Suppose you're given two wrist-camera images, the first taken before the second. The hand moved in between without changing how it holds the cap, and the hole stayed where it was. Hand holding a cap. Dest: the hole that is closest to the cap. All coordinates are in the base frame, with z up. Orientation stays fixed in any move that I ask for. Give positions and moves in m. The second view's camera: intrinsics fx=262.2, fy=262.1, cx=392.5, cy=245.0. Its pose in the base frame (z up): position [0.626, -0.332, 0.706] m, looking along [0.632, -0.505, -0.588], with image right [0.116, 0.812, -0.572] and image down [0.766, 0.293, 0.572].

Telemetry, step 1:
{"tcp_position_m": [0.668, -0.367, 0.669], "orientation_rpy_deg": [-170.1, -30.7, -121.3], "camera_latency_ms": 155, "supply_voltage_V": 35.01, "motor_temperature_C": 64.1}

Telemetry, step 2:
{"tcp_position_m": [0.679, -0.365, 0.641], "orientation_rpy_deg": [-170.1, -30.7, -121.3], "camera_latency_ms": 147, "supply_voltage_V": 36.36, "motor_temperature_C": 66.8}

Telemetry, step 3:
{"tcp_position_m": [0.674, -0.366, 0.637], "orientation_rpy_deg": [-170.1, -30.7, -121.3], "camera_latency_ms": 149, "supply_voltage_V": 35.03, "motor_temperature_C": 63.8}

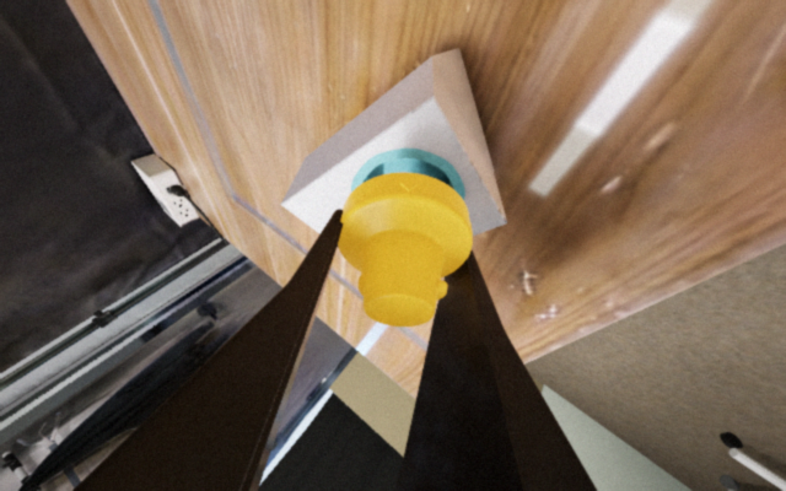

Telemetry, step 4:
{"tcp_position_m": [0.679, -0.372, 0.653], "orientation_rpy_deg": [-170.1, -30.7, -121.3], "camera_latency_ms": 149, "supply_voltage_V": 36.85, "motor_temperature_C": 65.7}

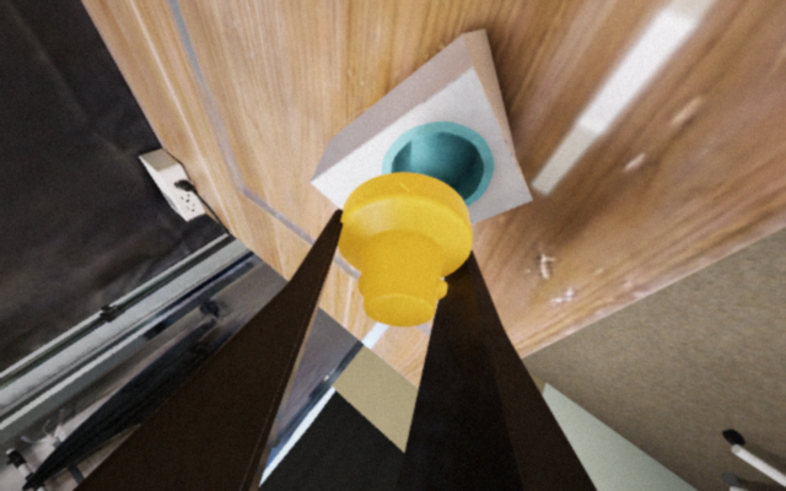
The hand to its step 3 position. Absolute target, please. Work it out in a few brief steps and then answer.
Now at [0.679, -0.372, 0.653]
Move by [-0.005, 0.006, -0.016]
x: 0.679 - 0.005 = 0.674
y: -0.372 + 0.006 = -0.366
z: 0.653 - 0.016 = 0.637
So: [0.674, -0.366, 0.637]
